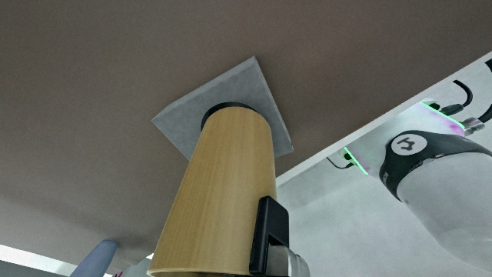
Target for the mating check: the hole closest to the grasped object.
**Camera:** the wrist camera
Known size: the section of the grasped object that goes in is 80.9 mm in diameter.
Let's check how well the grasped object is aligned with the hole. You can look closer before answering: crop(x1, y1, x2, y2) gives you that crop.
crop(110, 17, 370, 277)
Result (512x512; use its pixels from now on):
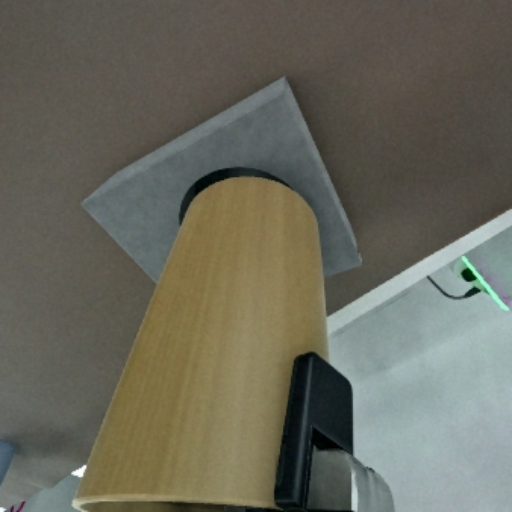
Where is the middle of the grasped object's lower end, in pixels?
(251, 231)
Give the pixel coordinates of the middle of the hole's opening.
(243, 229)
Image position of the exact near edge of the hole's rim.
(255, 168)
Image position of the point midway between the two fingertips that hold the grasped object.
(311, 374)
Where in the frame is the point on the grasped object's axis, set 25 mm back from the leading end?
(247, 261)
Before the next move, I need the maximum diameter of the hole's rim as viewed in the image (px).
132
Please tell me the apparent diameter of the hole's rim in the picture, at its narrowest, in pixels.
110
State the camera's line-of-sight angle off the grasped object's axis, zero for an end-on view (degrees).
42
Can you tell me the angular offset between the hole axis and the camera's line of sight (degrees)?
34
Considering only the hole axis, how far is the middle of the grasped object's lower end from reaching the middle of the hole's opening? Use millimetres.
6.6 mm
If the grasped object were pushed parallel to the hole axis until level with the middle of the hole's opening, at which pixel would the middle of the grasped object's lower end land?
(252, 226)
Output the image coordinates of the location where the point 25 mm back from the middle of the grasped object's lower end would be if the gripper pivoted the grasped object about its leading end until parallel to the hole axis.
(247, 257)
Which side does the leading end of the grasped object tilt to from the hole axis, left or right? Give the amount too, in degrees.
2 degrees left
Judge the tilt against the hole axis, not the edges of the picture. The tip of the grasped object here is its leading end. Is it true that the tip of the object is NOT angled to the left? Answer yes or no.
no
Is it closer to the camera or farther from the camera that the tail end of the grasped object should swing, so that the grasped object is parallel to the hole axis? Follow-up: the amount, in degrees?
8 degrees closer
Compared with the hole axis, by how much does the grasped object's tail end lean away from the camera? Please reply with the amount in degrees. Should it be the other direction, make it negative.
8
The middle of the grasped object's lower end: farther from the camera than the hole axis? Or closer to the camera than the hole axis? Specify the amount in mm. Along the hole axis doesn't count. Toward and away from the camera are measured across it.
4.0 mm closer
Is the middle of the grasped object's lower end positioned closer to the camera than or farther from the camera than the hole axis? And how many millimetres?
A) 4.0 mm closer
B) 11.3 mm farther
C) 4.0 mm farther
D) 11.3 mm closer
A
